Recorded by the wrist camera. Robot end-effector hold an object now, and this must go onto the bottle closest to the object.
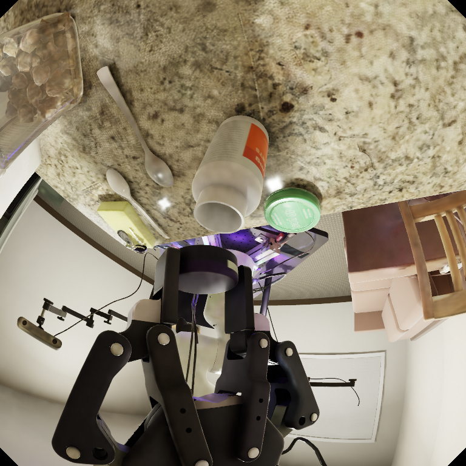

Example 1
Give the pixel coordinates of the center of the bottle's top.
[218, 218]

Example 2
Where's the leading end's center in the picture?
[203, 261]

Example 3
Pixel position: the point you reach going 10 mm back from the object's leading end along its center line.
[202, 277]

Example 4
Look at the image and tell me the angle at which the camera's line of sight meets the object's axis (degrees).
64.2

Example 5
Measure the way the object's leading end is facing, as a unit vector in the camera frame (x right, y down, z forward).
[-0.04, -0.84, 0.55]

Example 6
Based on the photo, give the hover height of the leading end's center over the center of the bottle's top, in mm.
31.4

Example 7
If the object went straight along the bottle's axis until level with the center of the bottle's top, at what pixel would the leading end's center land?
[215, 219]

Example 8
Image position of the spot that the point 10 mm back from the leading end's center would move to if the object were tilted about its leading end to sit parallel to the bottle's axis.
[198, 276]

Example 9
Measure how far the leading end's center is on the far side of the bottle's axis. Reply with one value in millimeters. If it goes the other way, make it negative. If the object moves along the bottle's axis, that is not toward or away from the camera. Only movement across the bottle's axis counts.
1.7

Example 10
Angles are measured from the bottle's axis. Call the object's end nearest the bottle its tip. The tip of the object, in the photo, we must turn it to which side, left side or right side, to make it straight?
right
